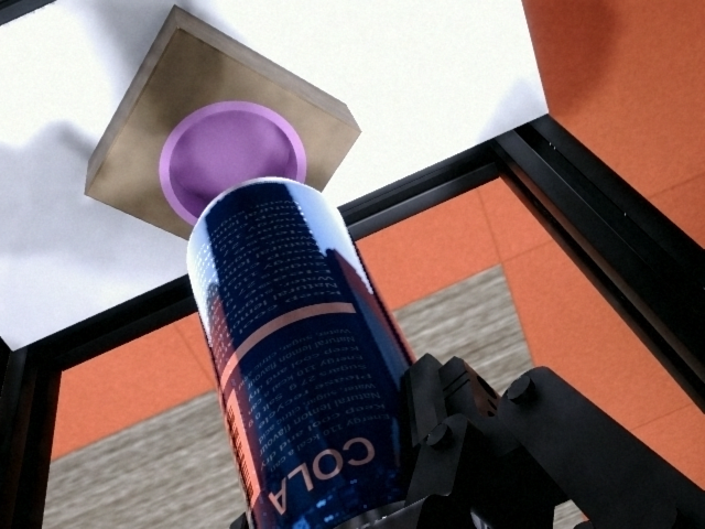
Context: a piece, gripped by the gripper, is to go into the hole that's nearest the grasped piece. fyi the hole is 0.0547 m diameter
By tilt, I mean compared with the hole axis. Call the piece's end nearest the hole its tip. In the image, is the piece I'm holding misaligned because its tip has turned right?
No
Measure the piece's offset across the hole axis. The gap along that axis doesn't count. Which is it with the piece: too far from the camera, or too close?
Too close to the camera, 14.8 mm.
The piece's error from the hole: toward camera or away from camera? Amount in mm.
Toward camera, 14.8 mm.
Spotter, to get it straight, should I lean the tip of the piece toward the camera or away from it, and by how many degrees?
Away from the camera, 6°
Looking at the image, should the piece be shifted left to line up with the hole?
Yes
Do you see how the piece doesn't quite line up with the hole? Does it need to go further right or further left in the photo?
It needs to go further left.
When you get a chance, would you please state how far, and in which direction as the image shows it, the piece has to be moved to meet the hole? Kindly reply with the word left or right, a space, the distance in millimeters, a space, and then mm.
left 4.6 mm
